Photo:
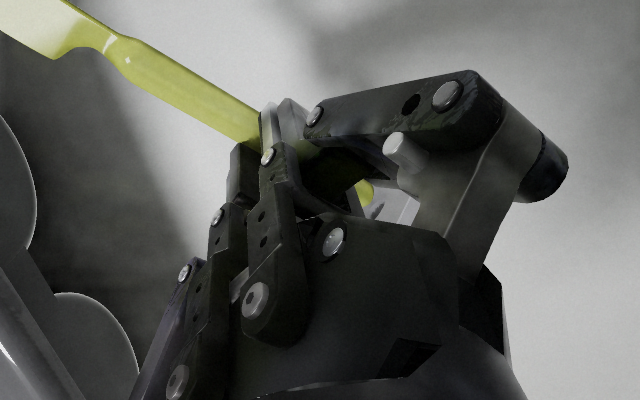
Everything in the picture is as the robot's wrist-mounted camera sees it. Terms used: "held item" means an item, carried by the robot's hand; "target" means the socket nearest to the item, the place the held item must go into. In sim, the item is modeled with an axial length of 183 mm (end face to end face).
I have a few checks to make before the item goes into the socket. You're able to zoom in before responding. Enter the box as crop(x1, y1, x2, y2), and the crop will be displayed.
crop(320, 160, 420, 260)
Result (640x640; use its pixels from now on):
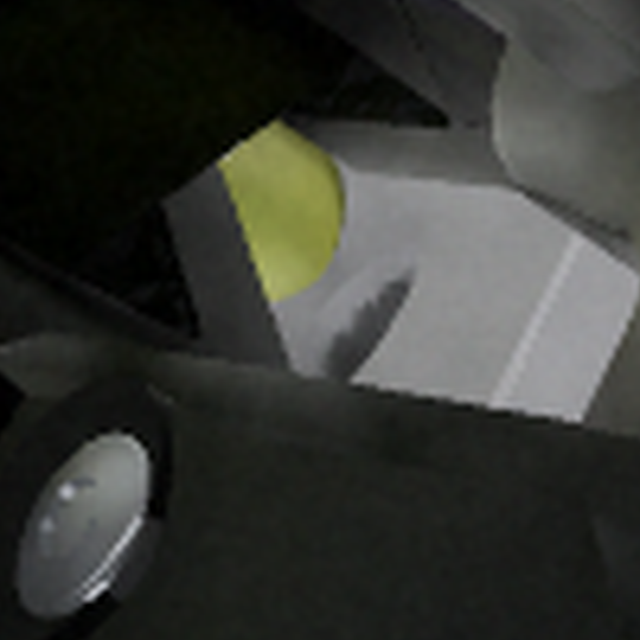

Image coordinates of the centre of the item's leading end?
(306, 248)

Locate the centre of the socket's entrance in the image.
(341, 337)

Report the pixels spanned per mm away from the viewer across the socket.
7.8

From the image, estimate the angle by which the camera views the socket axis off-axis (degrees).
60

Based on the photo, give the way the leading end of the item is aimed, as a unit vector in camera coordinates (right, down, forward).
[0.77, 0.43, 0.48]

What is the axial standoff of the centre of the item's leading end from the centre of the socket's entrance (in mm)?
7

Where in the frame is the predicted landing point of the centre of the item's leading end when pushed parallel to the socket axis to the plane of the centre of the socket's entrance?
(387, 293)

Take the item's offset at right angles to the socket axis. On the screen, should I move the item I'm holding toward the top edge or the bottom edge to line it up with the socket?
bottom

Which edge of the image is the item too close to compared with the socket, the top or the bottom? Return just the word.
top

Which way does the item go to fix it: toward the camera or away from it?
Away from the camera, 2 mm.

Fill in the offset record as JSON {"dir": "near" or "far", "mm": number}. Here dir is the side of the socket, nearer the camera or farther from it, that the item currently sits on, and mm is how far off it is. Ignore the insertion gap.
{"dir": "near", "mm": 2}
